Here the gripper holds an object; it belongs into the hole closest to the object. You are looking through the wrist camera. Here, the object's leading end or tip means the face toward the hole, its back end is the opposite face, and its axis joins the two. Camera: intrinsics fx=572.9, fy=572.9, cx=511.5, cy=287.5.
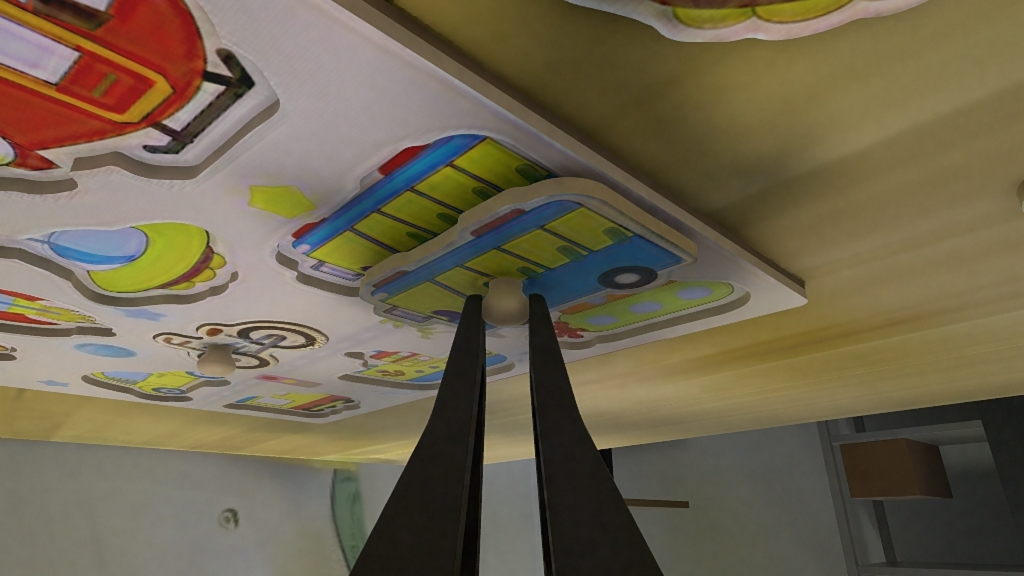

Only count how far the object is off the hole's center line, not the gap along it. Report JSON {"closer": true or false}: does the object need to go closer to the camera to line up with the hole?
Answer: {"closer": true}
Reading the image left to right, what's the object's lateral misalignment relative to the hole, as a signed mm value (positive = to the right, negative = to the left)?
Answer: +18.0 mm
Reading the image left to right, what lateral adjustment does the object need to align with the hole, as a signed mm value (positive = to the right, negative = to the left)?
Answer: -18.0 mm
